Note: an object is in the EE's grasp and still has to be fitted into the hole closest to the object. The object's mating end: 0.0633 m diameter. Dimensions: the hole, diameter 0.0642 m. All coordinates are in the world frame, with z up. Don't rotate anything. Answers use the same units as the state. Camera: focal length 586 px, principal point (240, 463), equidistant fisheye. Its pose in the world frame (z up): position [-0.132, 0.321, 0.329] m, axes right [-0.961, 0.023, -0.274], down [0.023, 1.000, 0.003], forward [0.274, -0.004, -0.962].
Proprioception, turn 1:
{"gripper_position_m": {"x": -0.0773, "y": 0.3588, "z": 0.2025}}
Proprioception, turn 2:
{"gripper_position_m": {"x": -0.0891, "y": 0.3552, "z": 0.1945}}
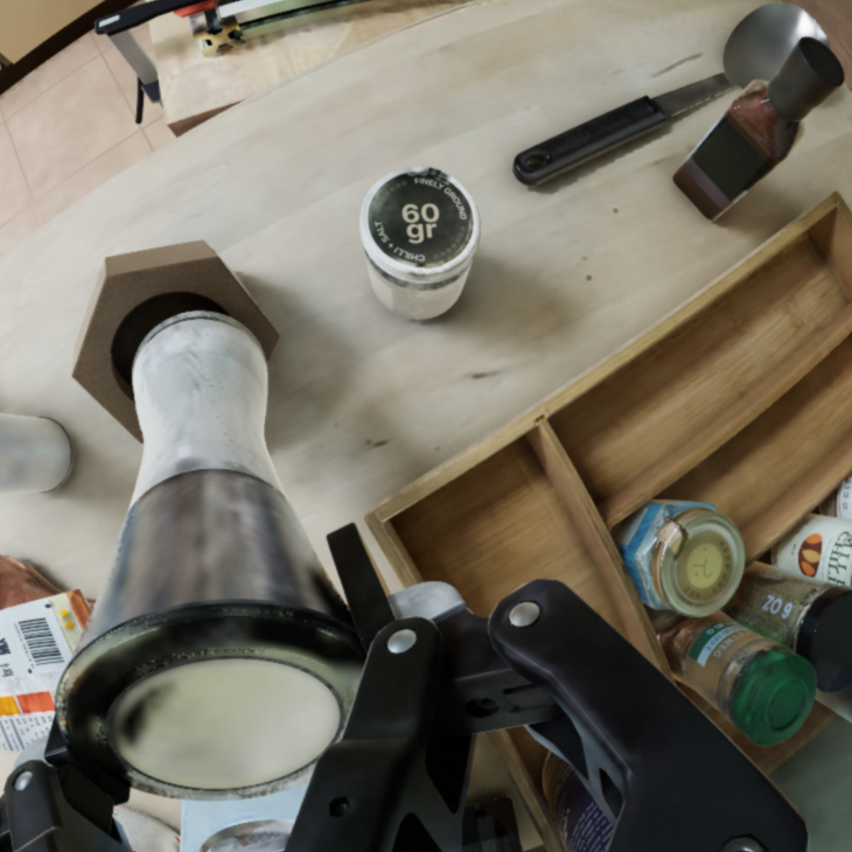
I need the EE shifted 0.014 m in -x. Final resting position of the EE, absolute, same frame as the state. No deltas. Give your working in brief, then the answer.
Now at {"x": -0.0891, "y": 0.3552, "z": 0.1945}
Move by {"x": -0.0140, "y": 0.0000, "z": 0.0000}
x: -0.0891 - 0.0140 = -0.1031
y: 0.3552 + 0.0000 = 0.3552
z: 0.1945 + 0.0000 = 0.1945
So: {"x": -0.1031, "y": 0.3552, "z": 0.1945}
